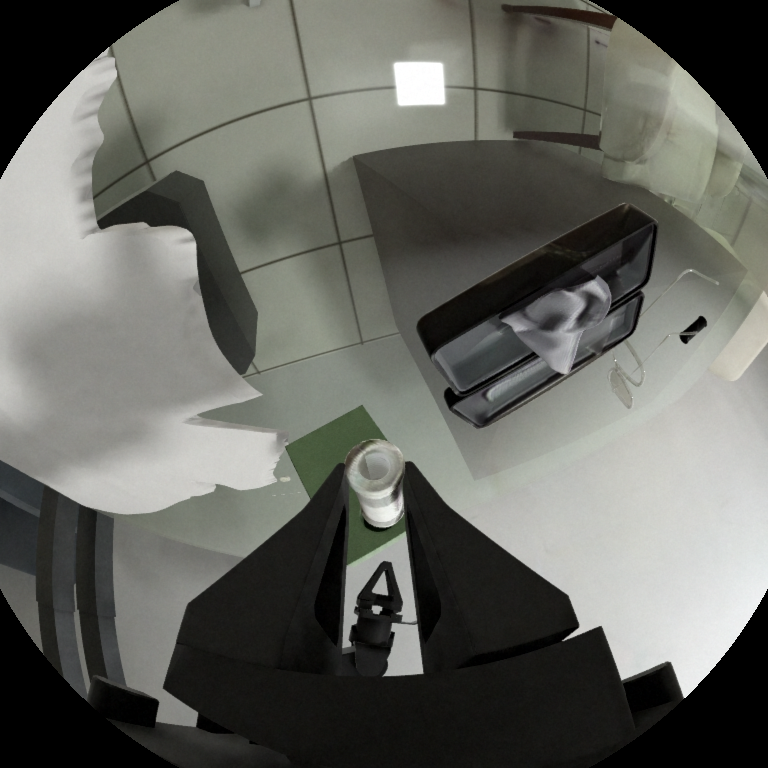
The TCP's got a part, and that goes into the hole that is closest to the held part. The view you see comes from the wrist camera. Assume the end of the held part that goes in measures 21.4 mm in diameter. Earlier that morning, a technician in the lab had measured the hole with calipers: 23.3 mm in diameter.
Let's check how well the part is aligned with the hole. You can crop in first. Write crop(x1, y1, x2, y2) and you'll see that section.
crop(330, 450, 470, 590)
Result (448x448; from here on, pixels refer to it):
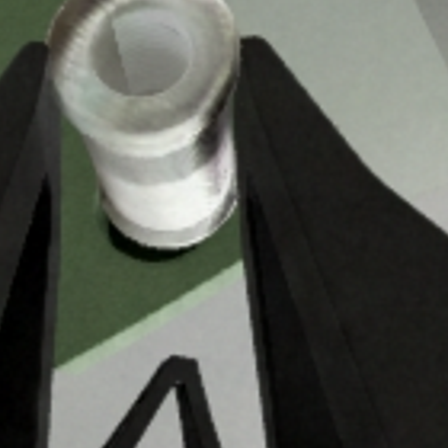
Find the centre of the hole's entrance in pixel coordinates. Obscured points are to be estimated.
[155, 203]
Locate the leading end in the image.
[169, 181]
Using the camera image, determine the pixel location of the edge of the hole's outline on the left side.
[93, 203]
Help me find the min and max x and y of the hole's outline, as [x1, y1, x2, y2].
[94, 145, 216, 262]
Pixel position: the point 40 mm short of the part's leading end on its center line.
[144, 83]
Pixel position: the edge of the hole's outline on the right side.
[217, 202]
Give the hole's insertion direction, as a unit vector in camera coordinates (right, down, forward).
[0.06, 0.60, 0.80]
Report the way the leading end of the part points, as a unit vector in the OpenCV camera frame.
[0.07, 0.64, 0.76]
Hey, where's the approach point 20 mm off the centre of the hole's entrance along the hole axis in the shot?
[146, 179]
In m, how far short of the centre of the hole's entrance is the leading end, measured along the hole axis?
Hard to tell when looking along the axis: about 0.0240 to 0.0440 m. A look from the side would help.
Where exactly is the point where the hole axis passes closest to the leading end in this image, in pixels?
[137, 154]
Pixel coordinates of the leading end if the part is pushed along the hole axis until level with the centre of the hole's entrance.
[181, 225]
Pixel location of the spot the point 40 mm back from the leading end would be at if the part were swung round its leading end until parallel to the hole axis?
[148, 103]
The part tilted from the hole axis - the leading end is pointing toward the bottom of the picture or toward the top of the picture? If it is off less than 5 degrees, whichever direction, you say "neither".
neither
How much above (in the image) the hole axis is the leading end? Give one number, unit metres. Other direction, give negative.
-0.0044
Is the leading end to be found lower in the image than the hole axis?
yes
